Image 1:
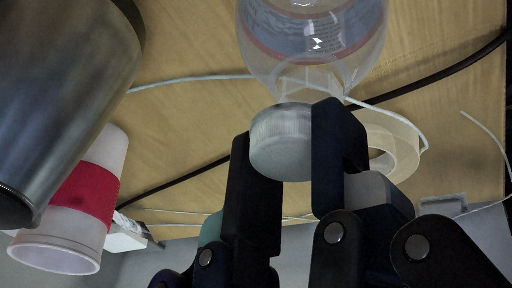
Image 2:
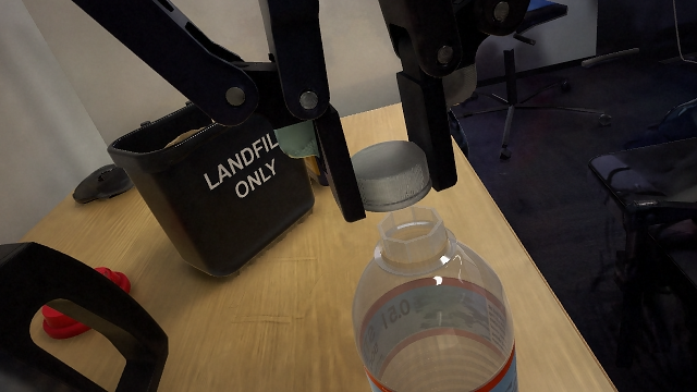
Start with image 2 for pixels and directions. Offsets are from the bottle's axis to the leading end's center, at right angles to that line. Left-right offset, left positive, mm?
3.7 mm
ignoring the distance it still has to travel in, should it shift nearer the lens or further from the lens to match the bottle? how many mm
nearer the lens, 4.8 mm
